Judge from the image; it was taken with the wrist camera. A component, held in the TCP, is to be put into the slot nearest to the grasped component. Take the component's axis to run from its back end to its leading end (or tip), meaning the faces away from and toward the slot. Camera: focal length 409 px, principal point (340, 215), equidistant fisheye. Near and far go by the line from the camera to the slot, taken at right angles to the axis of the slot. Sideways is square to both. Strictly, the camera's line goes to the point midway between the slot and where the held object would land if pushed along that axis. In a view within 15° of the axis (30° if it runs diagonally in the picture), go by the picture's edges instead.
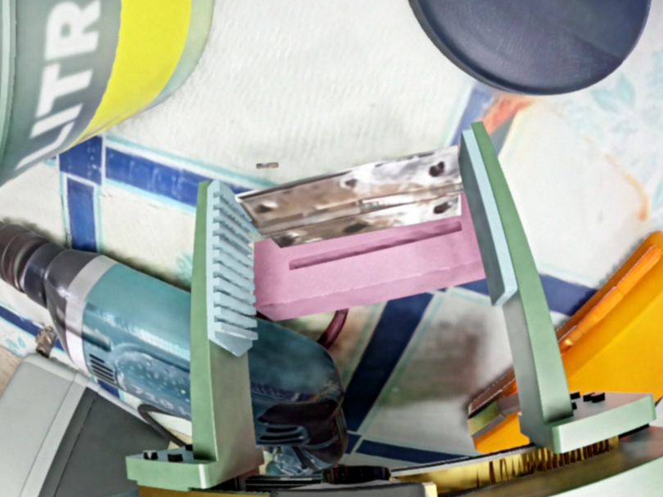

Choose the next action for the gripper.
Tilt the component's back end 5 degrees to the left and 3 degrees away from the viewer, pivoting on its leading end. Shift the component 2 mm to the left and 2 mm away from the viewer. Then push it straight in.
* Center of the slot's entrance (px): (372, 246)
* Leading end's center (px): (368, 231)
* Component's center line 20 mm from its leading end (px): (359, 203)
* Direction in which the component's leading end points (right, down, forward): [0.21, 0.49, 0.85]
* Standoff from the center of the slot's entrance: 15 mm
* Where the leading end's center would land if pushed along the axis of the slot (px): (378, 247)
